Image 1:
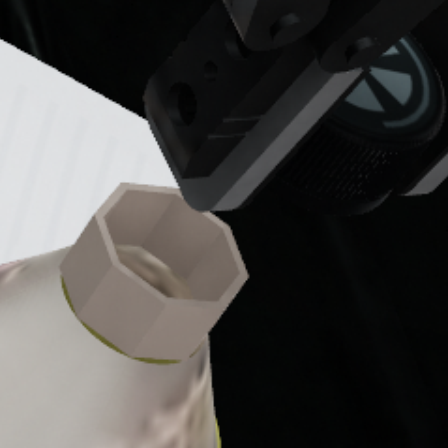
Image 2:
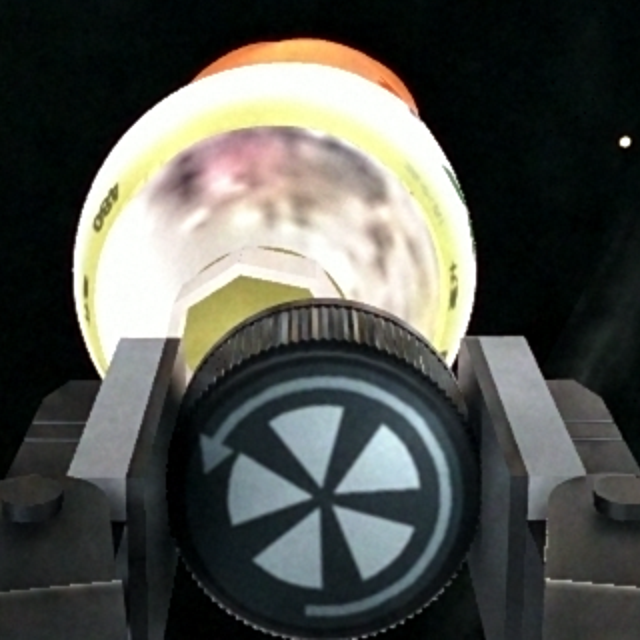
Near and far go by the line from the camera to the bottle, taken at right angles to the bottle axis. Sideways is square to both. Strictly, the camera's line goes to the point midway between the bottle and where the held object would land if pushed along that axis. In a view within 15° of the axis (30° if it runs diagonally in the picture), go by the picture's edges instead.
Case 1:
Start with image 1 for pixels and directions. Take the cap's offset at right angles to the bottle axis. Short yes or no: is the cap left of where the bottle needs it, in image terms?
No
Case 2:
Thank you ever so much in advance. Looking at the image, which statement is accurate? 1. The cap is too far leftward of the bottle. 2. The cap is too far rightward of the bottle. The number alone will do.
2
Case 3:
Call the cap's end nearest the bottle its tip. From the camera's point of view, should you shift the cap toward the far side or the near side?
The near side
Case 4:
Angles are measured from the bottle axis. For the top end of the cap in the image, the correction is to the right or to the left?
left
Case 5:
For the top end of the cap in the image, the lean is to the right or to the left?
right
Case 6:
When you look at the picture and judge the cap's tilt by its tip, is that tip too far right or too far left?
The tip is too far left.
